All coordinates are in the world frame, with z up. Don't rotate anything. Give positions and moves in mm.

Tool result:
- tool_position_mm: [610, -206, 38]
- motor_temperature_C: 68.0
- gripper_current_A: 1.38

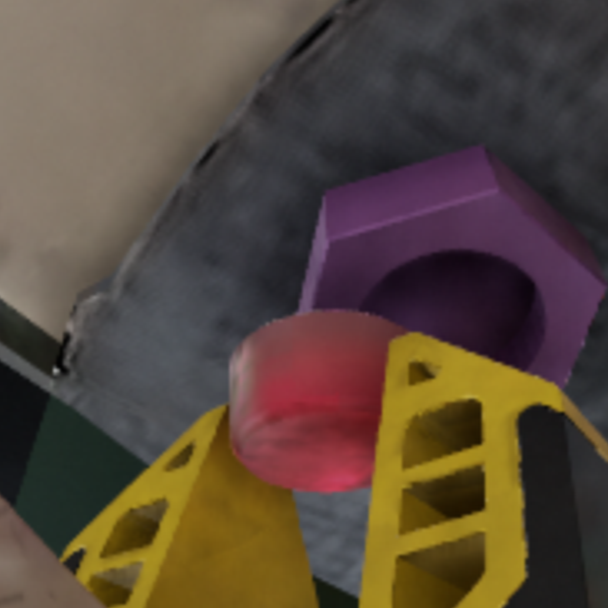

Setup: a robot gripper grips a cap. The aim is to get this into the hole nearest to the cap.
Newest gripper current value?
1.38 A
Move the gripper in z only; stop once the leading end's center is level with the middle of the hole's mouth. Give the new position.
[610, -206, 30]
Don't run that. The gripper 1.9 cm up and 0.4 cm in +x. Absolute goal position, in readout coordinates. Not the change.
[614, -206, 57]
